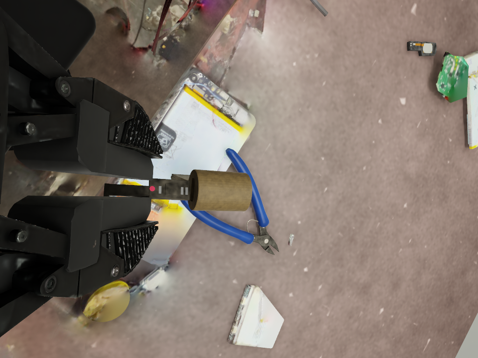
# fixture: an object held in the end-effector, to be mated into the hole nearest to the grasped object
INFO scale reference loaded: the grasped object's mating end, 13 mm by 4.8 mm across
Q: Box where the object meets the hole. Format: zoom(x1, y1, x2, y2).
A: zoom(130, 150, 240, 260)
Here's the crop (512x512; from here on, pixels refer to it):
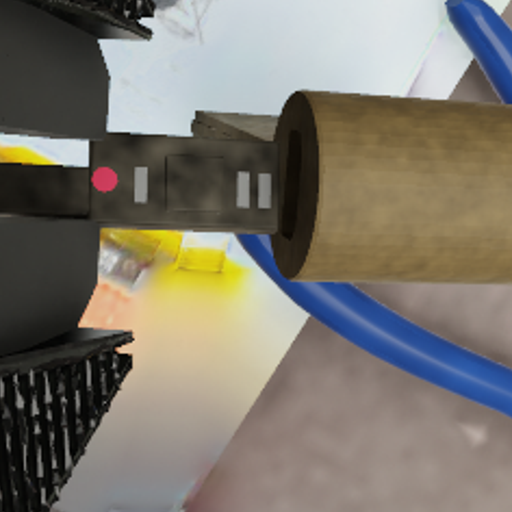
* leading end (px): x=277, y=188
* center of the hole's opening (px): x=292, y=185
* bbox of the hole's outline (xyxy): [281, 128, 301, 241]
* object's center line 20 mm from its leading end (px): x=133, y=181
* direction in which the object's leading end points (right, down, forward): [0.94, 0.06, 0.34]
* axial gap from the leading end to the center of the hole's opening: 2.1 mm
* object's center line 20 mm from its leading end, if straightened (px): x=134, y=182
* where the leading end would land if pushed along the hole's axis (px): x=291, y=188

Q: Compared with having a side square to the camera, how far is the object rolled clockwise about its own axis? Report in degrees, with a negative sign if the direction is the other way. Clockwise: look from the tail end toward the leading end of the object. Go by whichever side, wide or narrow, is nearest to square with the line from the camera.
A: -14

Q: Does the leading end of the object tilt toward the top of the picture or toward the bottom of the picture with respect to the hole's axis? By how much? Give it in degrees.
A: 0 degrees

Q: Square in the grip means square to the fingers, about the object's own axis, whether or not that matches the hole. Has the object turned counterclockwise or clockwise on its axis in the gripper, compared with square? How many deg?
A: 14 degrees counterclockwise

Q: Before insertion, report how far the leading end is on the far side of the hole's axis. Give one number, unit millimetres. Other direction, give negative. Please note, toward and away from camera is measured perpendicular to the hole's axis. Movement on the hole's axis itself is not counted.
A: 0.0

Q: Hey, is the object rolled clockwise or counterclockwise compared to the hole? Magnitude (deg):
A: 23 degrees counterclockwise

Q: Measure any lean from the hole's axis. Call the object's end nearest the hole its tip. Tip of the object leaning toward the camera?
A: Yes

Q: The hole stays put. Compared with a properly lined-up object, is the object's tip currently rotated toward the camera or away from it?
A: The tip is rotated 4° toward the camera.
